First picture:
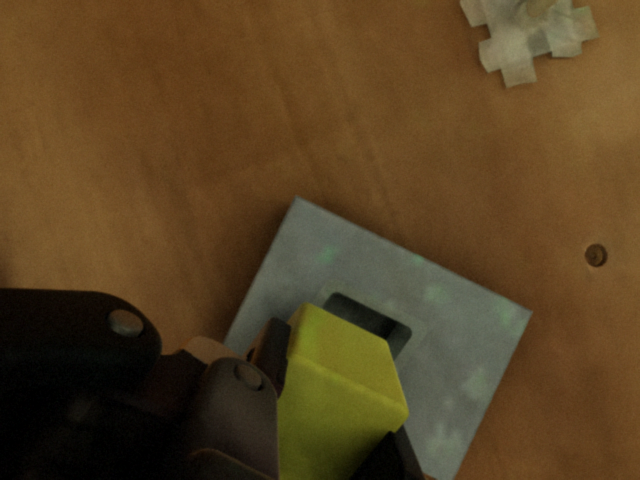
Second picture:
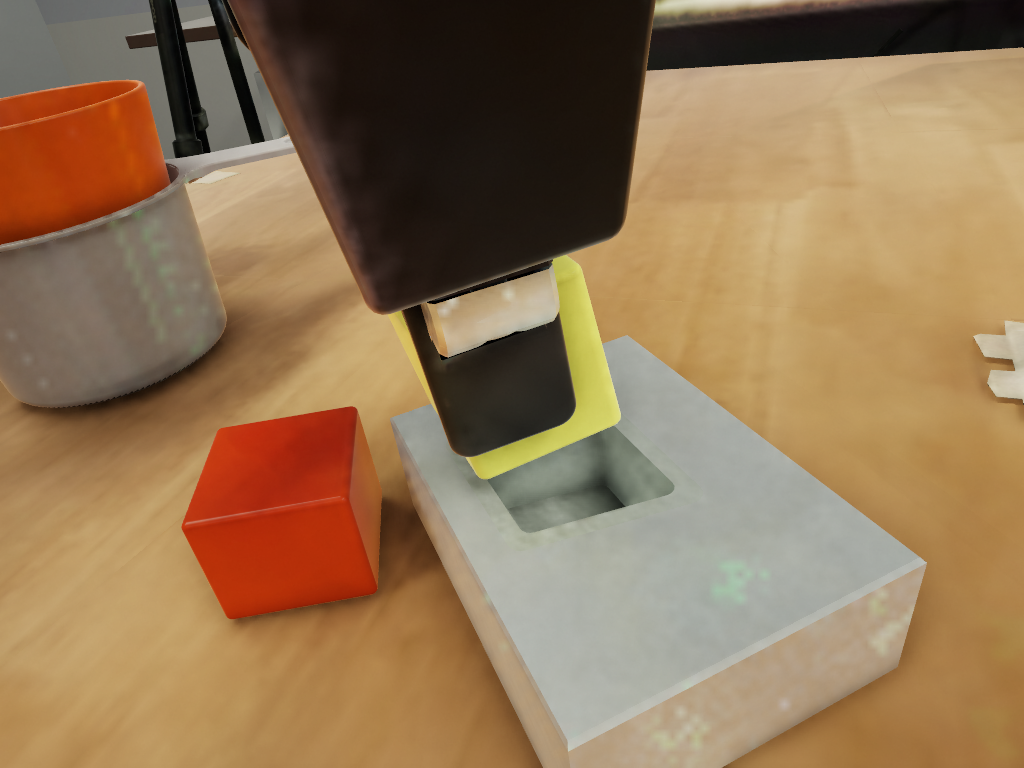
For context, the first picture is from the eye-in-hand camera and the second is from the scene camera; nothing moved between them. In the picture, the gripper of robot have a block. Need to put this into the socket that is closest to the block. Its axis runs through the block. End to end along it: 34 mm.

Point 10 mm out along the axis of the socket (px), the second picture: [560, 425]
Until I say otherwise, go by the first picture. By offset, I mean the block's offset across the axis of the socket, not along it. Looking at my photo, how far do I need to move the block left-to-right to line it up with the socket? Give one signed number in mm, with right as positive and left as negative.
+9.5 mm
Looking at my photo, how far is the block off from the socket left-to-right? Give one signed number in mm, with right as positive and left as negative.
-9.5 mm
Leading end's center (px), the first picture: [318, 356]
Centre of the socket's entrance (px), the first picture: [347, 347]
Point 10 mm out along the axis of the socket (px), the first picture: [350, 356]
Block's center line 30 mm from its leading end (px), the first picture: [312, 419]
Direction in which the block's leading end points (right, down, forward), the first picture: [0.04, -0.17, 0.99]
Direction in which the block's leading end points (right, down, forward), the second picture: [0.28, 0.74, 0.62]
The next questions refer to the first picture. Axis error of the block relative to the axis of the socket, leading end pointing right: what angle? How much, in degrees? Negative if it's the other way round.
3
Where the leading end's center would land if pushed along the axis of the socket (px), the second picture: [526, 450]
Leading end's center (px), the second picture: [521, 413]
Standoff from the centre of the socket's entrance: 9.4 mm
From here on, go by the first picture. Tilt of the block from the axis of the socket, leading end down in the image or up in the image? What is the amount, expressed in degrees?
Up, 11°
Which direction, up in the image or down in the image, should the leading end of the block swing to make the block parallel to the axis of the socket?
Down
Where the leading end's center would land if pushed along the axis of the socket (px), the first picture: [317, 347]
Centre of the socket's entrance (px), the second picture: [564, 466]
